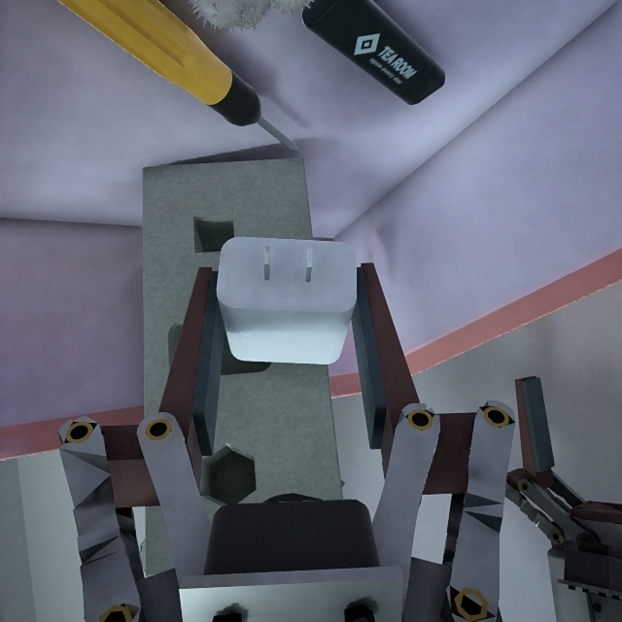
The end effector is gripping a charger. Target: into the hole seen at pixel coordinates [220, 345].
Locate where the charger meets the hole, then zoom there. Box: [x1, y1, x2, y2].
[90, 170, 450, 530]
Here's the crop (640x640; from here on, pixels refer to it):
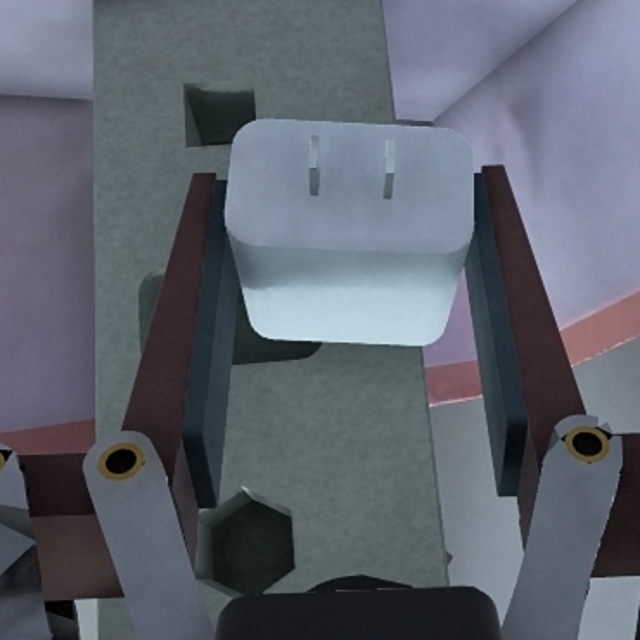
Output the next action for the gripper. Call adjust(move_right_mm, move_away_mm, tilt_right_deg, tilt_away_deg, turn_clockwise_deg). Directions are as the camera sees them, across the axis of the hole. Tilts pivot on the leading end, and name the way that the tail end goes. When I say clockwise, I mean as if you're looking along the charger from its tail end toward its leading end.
adjust(-27.6, 5.9, -1, -5, -8)
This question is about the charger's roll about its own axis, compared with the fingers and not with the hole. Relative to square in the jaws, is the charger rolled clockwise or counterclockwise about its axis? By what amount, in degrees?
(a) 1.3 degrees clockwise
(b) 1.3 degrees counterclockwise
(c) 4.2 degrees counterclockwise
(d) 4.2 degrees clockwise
d
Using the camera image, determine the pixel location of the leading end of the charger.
[349, 290]
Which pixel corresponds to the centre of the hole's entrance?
[231, 313]
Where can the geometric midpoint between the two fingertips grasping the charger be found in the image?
[350, 209]
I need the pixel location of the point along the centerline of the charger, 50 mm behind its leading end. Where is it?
[351, 185]
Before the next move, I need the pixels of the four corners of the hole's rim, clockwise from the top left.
[137, 269], [317, 255], [325, 357], [140, 373]
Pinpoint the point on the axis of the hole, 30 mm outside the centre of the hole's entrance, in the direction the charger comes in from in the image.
[217, 276]
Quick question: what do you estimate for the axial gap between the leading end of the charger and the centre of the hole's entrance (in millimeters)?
22.8 mm
